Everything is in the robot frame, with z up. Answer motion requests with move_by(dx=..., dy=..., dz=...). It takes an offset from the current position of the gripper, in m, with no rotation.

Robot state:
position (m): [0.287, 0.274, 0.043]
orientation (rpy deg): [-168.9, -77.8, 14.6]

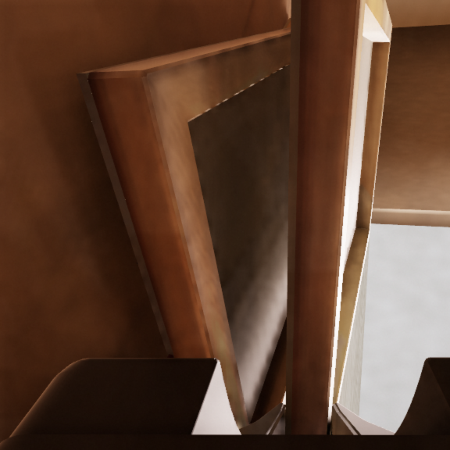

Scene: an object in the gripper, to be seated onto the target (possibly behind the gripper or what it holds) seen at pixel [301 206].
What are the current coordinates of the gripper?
[0.287, 0.274, 0.043]

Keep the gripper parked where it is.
move_by(dx=0.000, dy=0.000, dz=0.000)

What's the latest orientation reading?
[-168.9, -77.8, 14.6]
